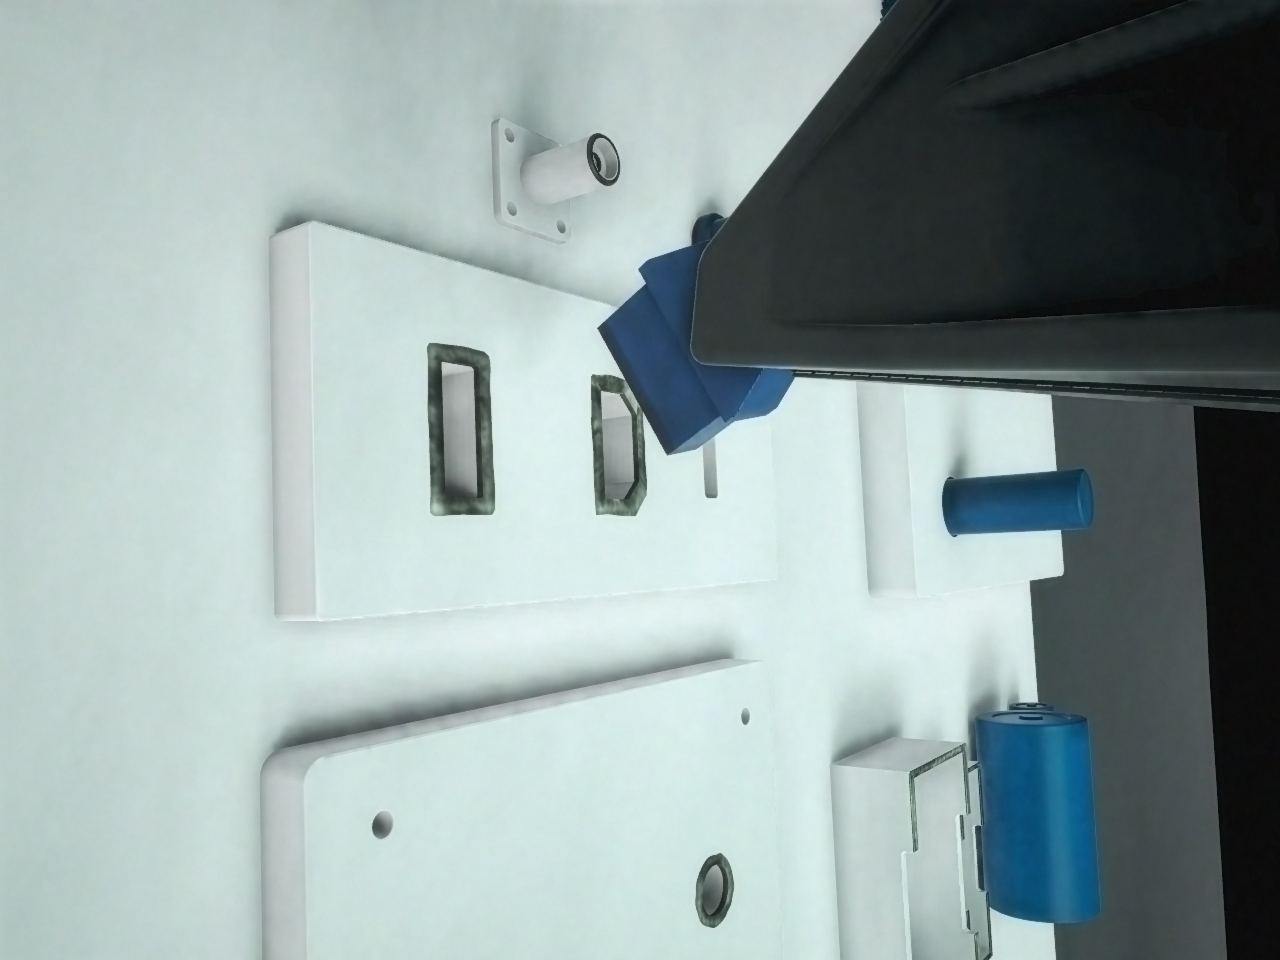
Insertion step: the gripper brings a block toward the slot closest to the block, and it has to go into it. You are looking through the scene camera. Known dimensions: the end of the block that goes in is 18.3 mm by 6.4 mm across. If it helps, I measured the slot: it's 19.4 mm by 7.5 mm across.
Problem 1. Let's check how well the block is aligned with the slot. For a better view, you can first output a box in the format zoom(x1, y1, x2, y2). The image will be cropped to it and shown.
zoom(400, 210, 790, 600)
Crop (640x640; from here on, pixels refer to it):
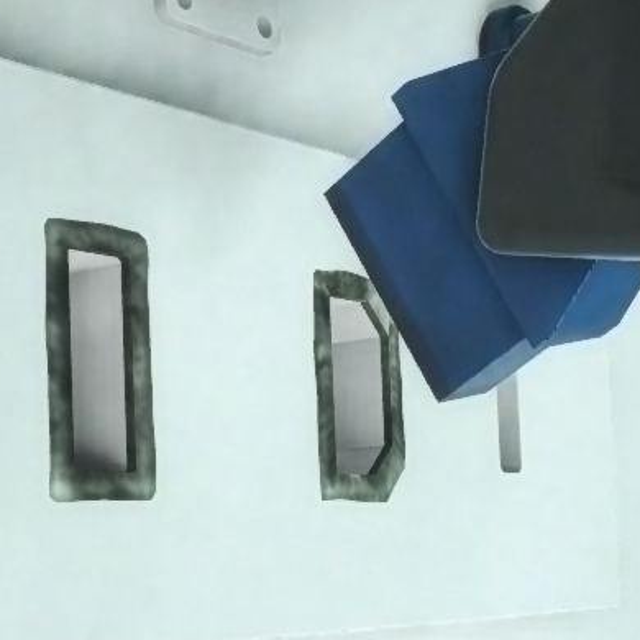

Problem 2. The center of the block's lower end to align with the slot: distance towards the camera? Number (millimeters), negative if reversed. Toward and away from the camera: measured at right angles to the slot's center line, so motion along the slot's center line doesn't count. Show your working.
Leading end at (405,293), slot at (102,361)
Gap along the axis ≈ 32.6 mm
Pushed straight in, it lands at (98,342)
Its miss has a component of 1.5 px nearer to the camera
Scale that way ≈ 8.31 px/mm
Offset = 1.5 / 8.31 = 0.2 mm
=> -0.2

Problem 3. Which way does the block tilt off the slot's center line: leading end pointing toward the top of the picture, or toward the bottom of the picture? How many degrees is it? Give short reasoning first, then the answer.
Leading end at (405,293)
10 mm back along its center line: (497,218)
If it were straight, that would be at (519,275)
The difference has a component of 59.8 px toward the top of the picture
At about 14.07 px/mm, that's 59.8 / 14.07 = 4.3 mm
Its tail end leans asin(4.3 / 10) = 25° that way, so its leading end points toward the bottom of the picture
=> 25° down

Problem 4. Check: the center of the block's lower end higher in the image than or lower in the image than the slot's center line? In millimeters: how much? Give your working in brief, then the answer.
Leading end at (405,293), slot at (102,361)
Gap along the axis ≈ 32.6 mm
Pushed straight in, it lands at (98,342)
Its miss has a component of 18.9 px toward the top of the picture
Scale that way ≈ 11.63 px/mm
Offset = 18.9 / 11.63 = 1.6 mm
=> 1.6 mm higher

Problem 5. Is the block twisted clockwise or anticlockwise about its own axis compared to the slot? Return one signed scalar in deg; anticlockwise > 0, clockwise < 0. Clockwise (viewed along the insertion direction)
10

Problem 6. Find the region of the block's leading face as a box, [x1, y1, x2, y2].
[322, 191, 487, 403]

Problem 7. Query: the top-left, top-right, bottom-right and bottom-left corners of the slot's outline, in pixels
(67,244), (130,255), (137,474), (73,472)

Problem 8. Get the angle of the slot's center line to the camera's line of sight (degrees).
45

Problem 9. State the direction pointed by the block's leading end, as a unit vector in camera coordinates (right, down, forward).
[-0.65, 0.49, 0.58]
